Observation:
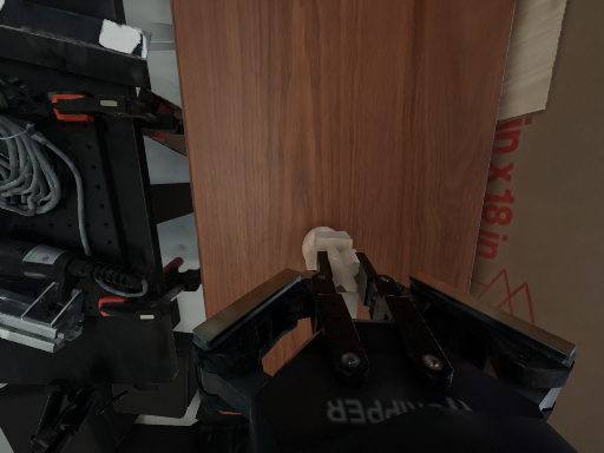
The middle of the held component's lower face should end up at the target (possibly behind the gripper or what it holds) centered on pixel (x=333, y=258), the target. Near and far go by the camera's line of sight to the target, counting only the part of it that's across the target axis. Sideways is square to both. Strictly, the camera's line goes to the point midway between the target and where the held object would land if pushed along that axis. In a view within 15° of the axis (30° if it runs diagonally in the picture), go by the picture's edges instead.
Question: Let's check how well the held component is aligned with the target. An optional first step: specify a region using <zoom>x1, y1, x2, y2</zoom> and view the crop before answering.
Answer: <zoom>270, 220, 390, 340</zoom>
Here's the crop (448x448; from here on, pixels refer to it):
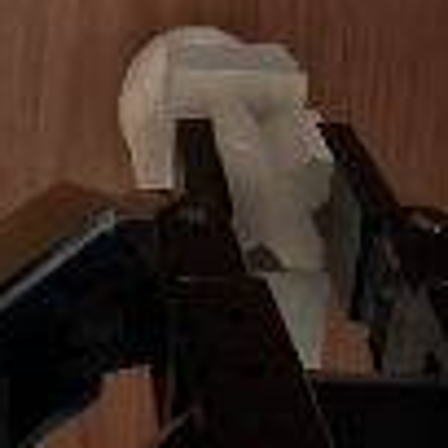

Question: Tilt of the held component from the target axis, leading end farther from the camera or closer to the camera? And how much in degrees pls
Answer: 3.8° closer

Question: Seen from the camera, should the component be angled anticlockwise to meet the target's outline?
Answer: Yes

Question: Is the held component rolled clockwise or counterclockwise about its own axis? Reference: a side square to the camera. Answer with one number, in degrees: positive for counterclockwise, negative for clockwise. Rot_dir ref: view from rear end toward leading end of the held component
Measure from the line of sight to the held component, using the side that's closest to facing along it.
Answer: -27.7
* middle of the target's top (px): (235, 146)
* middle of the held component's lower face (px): (252, 153)
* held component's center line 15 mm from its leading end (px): (262, 186)
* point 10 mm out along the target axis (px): (241, 163)
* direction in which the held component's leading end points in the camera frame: [0.02, -0.28, 0.96]
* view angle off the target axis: 21.5°

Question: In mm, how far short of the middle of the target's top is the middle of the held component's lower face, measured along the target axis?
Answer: Unclear from this far: roughly 2 to 22 mm. A closer look would help.
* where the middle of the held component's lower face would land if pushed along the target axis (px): (249, 146)
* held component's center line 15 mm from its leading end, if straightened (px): (262, 181)
